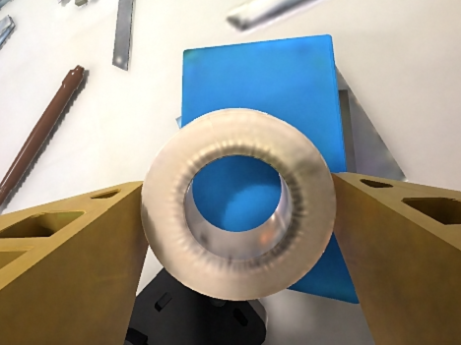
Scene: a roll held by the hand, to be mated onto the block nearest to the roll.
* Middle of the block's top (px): [256, 155]
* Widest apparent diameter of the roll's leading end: 163 px
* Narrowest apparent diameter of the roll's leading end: 157 px
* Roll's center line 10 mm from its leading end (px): [237, 203]
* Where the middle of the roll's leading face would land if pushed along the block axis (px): [245, 180]

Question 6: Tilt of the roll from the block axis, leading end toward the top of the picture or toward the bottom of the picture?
Up

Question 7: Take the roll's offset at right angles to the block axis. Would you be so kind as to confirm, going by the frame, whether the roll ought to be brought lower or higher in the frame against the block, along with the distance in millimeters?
Higher, 10.1 mm

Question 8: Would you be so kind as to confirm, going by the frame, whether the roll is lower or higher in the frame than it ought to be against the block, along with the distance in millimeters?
Lower, 10.1 mm

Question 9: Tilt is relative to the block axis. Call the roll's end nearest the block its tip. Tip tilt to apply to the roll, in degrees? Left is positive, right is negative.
-14°

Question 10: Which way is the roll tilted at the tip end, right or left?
Left
